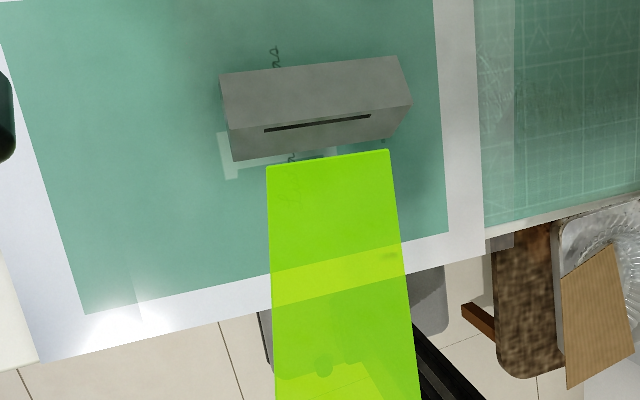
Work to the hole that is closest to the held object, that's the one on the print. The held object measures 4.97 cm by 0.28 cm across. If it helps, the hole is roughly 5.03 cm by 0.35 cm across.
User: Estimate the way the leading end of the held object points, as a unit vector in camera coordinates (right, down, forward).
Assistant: [-0.07, -0.96, 0.26]
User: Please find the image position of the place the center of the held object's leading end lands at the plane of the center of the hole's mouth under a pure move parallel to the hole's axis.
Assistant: (311, 106)
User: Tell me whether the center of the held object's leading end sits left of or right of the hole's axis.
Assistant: Left
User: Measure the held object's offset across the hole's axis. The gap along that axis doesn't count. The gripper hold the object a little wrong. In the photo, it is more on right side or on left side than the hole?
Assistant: Left side
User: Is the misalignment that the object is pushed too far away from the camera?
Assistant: No
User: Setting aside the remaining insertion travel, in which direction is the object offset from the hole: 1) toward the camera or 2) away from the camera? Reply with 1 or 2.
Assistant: 1
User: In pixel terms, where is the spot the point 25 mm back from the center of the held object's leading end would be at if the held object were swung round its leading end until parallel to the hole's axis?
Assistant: (342, 217)
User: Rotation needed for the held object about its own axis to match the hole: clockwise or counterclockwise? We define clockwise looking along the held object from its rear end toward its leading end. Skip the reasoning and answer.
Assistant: Clockwise
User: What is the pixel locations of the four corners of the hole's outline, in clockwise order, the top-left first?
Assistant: (264, 128), (371, 113), (369, 117), (263, 132)
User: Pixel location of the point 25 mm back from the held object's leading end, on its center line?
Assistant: (331, 219)
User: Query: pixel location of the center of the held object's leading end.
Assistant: (326, 158)
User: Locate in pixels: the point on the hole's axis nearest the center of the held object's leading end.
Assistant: (332, 170)
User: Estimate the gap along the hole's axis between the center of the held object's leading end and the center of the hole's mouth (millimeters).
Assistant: 24
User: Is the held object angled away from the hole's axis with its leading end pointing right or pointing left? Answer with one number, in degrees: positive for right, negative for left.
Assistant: 10
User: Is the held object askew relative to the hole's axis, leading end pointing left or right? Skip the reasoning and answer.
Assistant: Right
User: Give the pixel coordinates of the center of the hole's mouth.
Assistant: (319, 122)
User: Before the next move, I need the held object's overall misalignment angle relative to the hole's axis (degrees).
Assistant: 10
